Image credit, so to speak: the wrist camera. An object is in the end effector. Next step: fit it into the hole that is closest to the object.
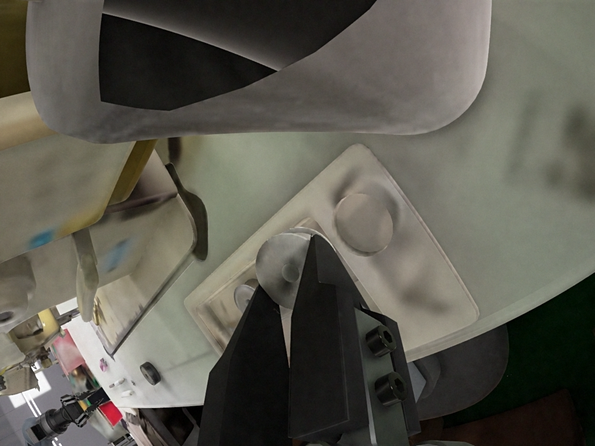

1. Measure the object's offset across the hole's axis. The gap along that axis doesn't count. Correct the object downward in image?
No

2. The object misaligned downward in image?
Yes

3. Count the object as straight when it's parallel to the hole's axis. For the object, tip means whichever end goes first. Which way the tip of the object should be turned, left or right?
It should be turned to the right.

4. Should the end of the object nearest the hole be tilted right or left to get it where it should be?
right

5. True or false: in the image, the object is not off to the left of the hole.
False

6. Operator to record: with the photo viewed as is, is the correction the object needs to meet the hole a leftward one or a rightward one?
Rightward

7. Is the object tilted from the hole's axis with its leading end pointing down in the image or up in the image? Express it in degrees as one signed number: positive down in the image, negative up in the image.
+7.2

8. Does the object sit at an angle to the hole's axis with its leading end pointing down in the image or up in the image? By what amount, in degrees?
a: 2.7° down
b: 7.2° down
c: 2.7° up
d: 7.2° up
b
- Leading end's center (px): (303,263)
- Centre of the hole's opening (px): (361,226)
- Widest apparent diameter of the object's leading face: 74 px
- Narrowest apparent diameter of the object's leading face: 64 px
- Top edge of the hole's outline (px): (363,193)
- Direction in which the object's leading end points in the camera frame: [0.41, -0.18, 0.89]
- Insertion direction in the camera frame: [0.52, -0.28, 0.81]
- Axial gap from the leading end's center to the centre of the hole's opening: 33 mm
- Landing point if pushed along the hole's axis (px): (341,233)
